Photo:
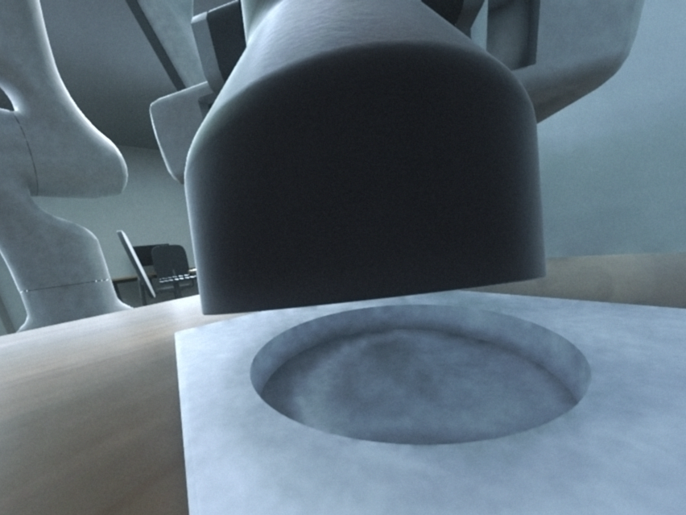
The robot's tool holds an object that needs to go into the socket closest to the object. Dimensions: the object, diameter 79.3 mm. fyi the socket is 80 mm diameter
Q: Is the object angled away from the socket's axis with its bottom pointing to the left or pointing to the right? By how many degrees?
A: 1° right
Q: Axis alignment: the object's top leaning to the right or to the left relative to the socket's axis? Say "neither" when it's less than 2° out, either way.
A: neither
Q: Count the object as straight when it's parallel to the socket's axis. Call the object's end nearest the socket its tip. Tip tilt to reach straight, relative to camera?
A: 11° away from the camera.
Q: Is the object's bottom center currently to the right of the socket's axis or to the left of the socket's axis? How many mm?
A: 8.2 mm left
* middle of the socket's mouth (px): [391, 339]
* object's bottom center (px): [358, 296]
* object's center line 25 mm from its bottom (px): [348, 205]
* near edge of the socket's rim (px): [415, 444]
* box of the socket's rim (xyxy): [250, 304, 591, 443]
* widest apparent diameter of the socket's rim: 341 px
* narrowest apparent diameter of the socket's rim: 139 px
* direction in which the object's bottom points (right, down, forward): [0.11, 0.99, 0.05]
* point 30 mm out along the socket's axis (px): [384, 231]
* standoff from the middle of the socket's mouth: 13.7 mm
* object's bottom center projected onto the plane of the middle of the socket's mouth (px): [363, 342]
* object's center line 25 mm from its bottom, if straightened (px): [349, 200]
